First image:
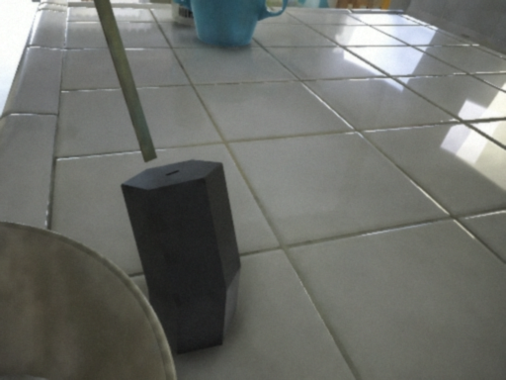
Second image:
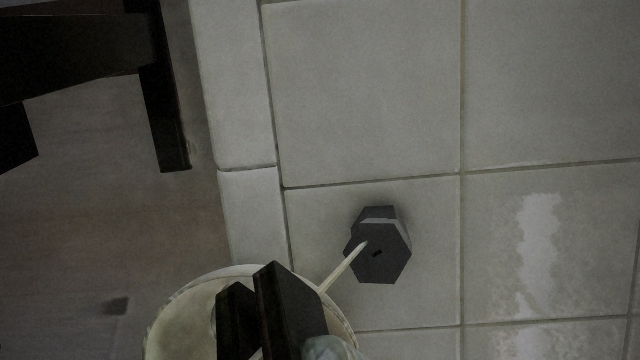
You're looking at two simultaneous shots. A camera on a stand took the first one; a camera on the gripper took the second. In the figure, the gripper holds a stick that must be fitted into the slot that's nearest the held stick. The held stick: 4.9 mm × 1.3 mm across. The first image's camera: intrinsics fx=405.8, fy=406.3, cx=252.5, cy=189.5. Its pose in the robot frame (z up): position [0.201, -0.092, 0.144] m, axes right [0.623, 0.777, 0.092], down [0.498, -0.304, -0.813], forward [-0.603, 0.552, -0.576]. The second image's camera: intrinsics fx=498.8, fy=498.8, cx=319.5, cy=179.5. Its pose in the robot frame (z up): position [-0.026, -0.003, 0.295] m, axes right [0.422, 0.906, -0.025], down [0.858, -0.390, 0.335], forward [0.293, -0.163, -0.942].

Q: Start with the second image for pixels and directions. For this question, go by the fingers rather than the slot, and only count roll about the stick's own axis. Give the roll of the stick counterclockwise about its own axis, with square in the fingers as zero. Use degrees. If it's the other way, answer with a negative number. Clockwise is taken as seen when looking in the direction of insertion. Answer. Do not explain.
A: -3
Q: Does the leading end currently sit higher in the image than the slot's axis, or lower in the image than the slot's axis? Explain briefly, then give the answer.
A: Leading end at x=363, y=243, slot at x=376, y=253
Gap along the axis ≈ 5.0 mm
Pushed straight in, it lands at x=364, y=242
Its miss has a component of 10.6 px up in the image
Scale that way ≈ 1.93 px/mm
Offset = 10.6 / 1.93 = 5.5 mm
=> higher
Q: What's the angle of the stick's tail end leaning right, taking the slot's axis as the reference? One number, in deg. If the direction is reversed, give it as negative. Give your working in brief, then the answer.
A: Leading end at x=363, y=243
50 mm back along its center line: x=344, y=264
If it were straight, that would be at x=351, y=256
The difference has a component of 7.7 px left
At about 2.41 px/mm, that's 7.7 / 2.41 = 3.2 mm
Its tail end leans asin(3.2 / 50) = 4° that way, so its leading end points right
=> -4
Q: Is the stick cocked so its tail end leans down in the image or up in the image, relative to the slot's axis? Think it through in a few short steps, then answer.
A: Leading end at x=363, y=243
50 mm back along its center line: x=344, y=264
If it were straight, that would be at x=351, y=256
The difference has a component of 8.1 px down in the image
At about 2.43 px/mm, that's 8.1 / 2.43 = 3.3 mm
Its tail end leans asin(3.3 / 50) = 4° that way, so its leading end points up in the image
=> down
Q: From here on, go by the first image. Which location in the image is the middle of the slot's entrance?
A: x=172, y=172
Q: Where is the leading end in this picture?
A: x=151, y=159
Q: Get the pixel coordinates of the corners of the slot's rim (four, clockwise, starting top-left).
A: x=164, y=175, x=177, y=170, x=180, y=170, x=167, y=175
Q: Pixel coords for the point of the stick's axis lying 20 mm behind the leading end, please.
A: x=133, y=104
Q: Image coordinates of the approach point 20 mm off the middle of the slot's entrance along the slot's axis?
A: x=160, y=116
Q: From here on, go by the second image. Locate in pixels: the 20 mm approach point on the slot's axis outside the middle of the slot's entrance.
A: x=373, y=258
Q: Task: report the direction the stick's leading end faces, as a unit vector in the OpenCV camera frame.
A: [0.25, -0.05, 0.97]
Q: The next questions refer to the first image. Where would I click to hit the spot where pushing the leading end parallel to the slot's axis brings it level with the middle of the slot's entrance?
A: x=154, y=173
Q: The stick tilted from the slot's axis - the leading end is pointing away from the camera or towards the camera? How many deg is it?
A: 4 degrees away
